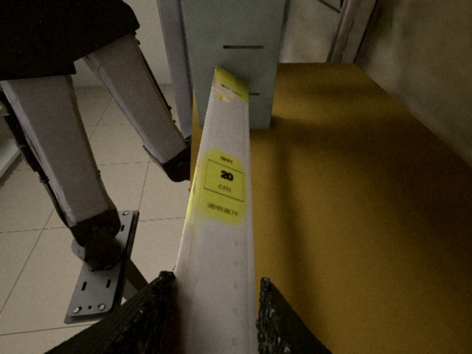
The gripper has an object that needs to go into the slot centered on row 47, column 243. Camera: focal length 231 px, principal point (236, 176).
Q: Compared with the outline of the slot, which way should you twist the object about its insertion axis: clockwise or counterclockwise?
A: Twist it counterclockwise.

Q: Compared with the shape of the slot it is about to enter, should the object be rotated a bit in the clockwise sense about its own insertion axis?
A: No

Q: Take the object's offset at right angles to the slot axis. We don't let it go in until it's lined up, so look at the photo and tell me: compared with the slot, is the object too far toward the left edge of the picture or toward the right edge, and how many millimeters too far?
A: Toward the left edge, 9.7 mm

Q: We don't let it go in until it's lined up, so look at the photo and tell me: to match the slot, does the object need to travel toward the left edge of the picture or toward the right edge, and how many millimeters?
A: Toward the right edge, 9.7 mm

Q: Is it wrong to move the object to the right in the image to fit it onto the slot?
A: No

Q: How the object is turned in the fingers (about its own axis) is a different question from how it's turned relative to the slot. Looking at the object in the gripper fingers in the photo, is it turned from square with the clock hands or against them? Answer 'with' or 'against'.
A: with

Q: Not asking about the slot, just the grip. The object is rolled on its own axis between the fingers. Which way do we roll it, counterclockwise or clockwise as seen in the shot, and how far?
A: Counterclockwise, 27°

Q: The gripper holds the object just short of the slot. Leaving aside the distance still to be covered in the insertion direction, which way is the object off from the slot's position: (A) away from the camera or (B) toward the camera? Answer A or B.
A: A

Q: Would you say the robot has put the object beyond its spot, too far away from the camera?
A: Yes

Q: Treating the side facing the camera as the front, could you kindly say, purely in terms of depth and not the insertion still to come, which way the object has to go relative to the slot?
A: Toward the front
